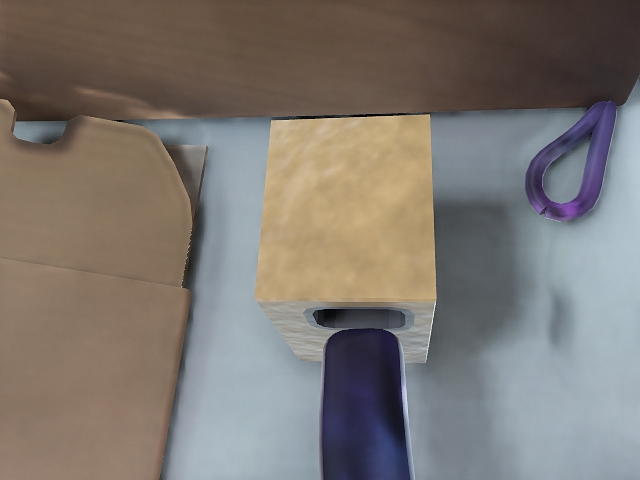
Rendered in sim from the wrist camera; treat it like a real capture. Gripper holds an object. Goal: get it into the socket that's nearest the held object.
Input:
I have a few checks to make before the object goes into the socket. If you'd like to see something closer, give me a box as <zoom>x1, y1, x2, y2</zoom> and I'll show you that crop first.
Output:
<zoom>220, 240, 460, 480</zoom>
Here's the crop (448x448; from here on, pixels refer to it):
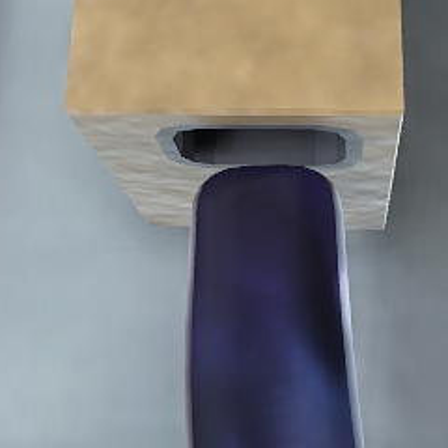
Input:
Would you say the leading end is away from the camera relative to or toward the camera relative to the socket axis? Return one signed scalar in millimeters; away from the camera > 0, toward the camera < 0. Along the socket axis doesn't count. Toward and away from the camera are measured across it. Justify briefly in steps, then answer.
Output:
Leading end at x=265, y=175, socket at x=260, y=148
Gap along the axis ≈ 2.3 mm
Pushed straight in, it lands at x=265, y=156
Its miss has a component of 8.1 px away from the camera
Scale that way ≈ 2.43 px/mm
Offset = 8.1 / 2.43 = 3.3 mm
=> 3.3
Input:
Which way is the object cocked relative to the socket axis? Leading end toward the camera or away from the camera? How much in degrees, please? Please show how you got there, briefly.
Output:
If it were straight, the object would be seen about 75° from end-on
It's seen about 68° from end-on
Its rear end leans 75 - 68 = 7° toward the camera, so its leading end points away from the camera
=> 7° away
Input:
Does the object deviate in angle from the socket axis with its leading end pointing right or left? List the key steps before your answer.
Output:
Leading end at x=265, y=175
20 mm back along its center line: x=272, y=355
If it were straight, that would be at x=261, y=359
The difference has a component of 10.6 px right
At about 9.53 px/mm, that's 10.6 / 9.53 = 1.1 mm
Its rear end leans asin(1.1 / 20) = 3° that way, so its leading end points left
=> left
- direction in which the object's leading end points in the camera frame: [0.00, -0.86, 0.52]
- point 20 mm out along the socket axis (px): x=256, y=333
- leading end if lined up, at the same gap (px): x=259, y=167
